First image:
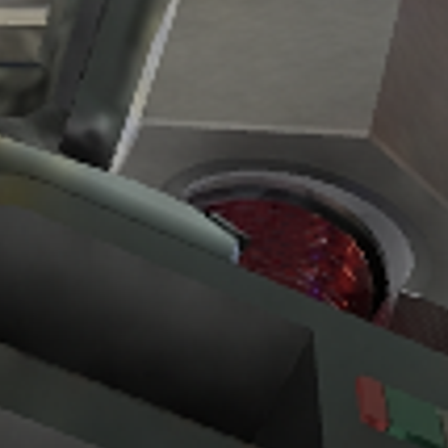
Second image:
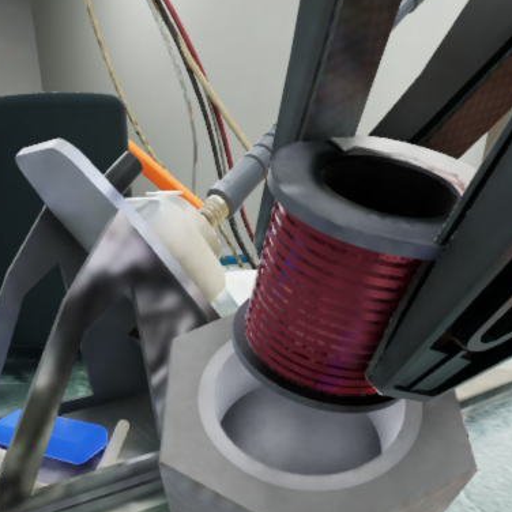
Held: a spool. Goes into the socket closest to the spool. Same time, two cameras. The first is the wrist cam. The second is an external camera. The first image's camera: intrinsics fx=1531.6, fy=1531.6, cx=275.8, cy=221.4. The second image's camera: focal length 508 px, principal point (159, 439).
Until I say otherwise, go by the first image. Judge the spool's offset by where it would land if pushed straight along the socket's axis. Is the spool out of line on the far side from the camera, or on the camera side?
On the camera side, 5 mm.
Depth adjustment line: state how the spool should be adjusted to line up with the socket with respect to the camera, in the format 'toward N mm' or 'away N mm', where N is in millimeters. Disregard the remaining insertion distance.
away 5 mm
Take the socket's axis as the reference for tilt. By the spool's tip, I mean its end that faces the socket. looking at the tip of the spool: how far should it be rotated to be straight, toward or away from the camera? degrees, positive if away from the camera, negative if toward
-13.4°
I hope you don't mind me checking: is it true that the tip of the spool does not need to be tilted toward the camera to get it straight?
No
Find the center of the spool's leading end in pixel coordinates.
(267, 267)
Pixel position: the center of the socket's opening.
(290, 243)
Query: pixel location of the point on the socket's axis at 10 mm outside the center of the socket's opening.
(274, 309)
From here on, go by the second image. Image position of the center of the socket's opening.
(305, 394)
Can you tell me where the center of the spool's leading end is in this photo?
(322, 345)
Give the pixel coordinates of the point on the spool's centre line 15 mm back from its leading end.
(357, 263)
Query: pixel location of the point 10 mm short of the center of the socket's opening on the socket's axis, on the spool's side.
(313, 354)
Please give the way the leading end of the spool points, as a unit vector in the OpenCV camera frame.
[-0.08, 0.64, 0.76]
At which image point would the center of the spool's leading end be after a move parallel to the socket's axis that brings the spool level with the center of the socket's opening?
(316, 373)
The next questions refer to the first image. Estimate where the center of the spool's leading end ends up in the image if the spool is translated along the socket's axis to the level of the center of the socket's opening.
(279, 221)
